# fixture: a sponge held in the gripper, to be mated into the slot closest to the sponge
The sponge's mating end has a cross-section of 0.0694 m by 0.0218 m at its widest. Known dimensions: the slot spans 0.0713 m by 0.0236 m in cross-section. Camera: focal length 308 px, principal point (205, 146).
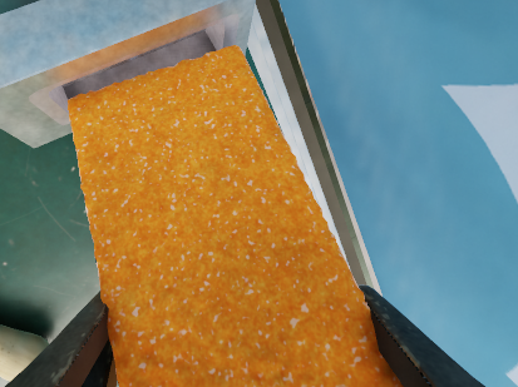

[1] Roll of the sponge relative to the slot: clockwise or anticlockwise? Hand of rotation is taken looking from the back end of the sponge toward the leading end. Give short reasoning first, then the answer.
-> Across its leading end, its midline runs from (77, 110) to (237, 58)
Matched to the slot, that would run from (76, 108) to (237, 60)
So it's rolled about 2° anticlockwise
So: Anticlockwise
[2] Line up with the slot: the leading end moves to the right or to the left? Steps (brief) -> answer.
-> Leading end at (159, 83), slot at (144, 72)
Gap along the axis ≈ 5.9 mm
Pushed straight in, it lands at (153, 72)
Its miss has a component of 7.7 px to the right
Scale that way ≈ 2.46 px/mm
Offset = 7.7 / 2.46 = 3.1 mm
So: Left
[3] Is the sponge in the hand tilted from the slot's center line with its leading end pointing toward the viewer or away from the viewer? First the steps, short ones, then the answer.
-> If it were straight, the sponge would be seen about 59° from end-on
It's seen about 54° from end-on
Its back end leans 59 - 54 = 5° toward the viewer, so its leading end points away from the viewer
So: Away
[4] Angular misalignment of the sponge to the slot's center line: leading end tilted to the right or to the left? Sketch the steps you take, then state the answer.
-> Leading end at (159, 83)
50 mm back along its center line: (197, 198)
If it were straight, that would be at (213, 194)
The difference has a component of 15.8 px to the left
At about 2.86 px/mm, that's 15.8 / 2.86 = 5.5 mm
Its back end leans asin(5.5 / 50) = 6° that way, so its leading end points to the right
So: Right
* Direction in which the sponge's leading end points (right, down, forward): [-0.32, -0.87, 0.38]
